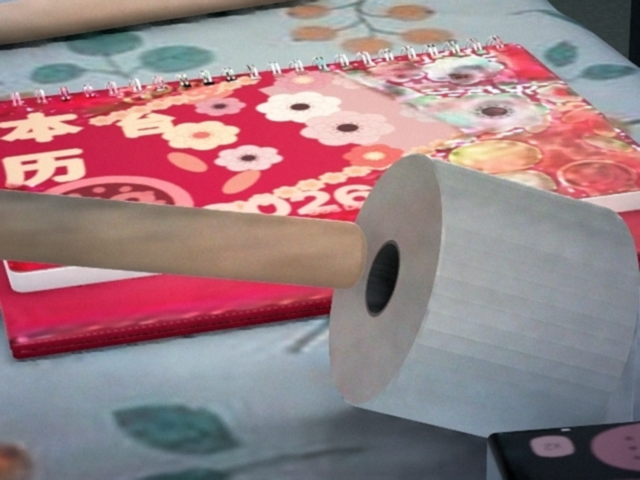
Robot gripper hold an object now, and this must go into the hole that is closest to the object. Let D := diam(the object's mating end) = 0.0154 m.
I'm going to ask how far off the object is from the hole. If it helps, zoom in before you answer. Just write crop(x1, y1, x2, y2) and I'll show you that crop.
crop(170, 100, 480, 410)
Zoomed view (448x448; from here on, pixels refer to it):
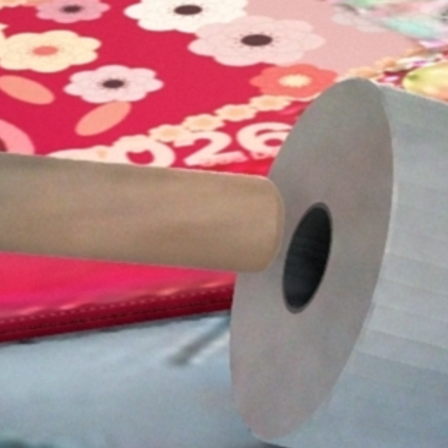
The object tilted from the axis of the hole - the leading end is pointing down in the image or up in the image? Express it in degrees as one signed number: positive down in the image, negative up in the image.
-9.6
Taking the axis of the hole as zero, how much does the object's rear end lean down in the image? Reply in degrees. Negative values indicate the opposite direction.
9.6
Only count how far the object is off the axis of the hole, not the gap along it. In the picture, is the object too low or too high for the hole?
It's too high in the picture.
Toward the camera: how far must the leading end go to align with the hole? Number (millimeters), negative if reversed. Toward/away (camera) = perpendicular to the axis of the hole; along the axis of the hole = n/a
-6.1
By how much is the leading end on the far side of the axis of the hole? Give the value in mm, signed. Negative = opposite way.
-6.1
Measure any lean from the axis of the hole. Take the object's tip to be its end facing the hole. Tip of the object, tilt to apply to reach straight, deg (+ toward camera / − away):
-8.1°
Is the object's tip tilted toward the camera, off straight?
Yes.
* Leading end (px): (282,227)
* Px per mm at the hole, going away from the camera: 2.3
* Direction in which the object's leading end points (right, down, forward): [0.98, 0.09, 0.20]
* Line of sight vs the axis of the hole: 68.1 deg
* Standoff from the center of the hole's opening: 7.9 mm
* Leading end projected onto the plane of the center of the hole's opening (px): (326,239)
